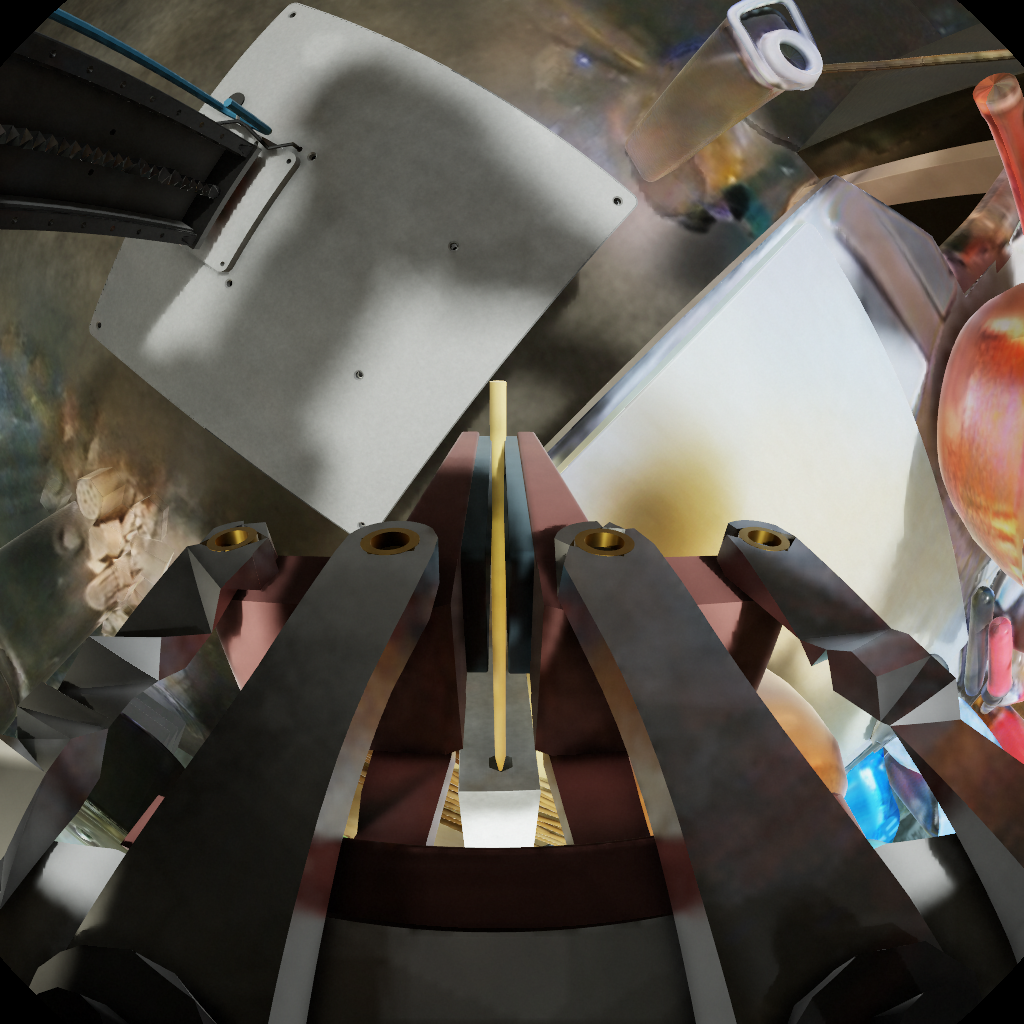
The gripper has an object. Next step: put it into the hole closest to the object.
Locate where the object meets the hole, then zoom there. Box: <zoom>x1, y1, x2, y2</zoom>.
<zoom>450, 730, 550, 830</zoom>
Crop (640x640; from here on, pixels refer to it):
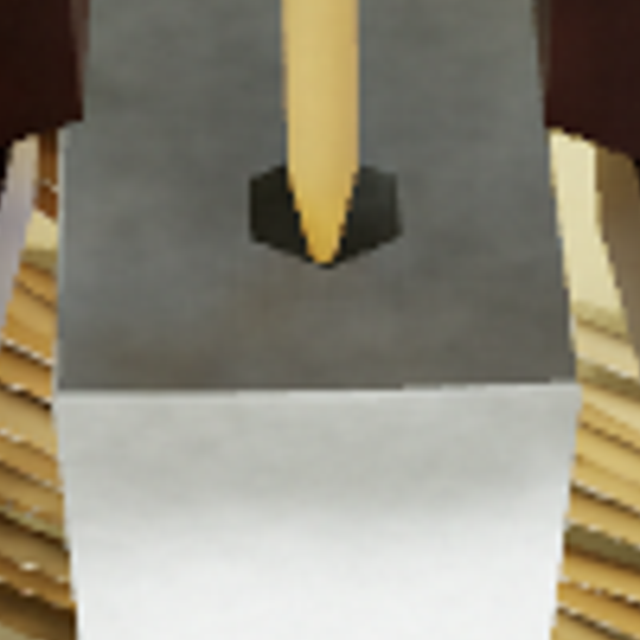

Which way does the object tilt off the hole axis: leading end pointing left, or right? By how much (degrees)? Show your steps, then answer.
Leading end at (323, 252)
20 mm back along its center line: (320, 33)
If it were straight, that would be at (325, 35)
The difference has a component of 4.7 px left
At about 19.28 px/mm, that's 4.7 / 19.28 = 0.2 mm
Its back end leans asin(0.2 / 20) = 1° that way, so its leading end points right
Answer: right, 1°

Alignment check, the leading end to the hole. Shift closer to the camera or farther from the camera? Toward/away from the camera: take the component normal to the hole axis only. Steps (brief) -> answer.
Leading end at (323, 252), hole at (324, 208)
Gap along the axis ≈ 2.4 mm
Pushed straight in, it lands at (322, 275)
Its miss has a component of 67.0 px closer to the camera
Scale that way ≈ 13.45 px/mm
Offset = 67.0 / 13.45 = 5.0 mm
Answer: farther

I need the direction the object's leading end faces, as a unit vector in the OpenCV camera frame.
[-0.01, 0.92, 0.38]
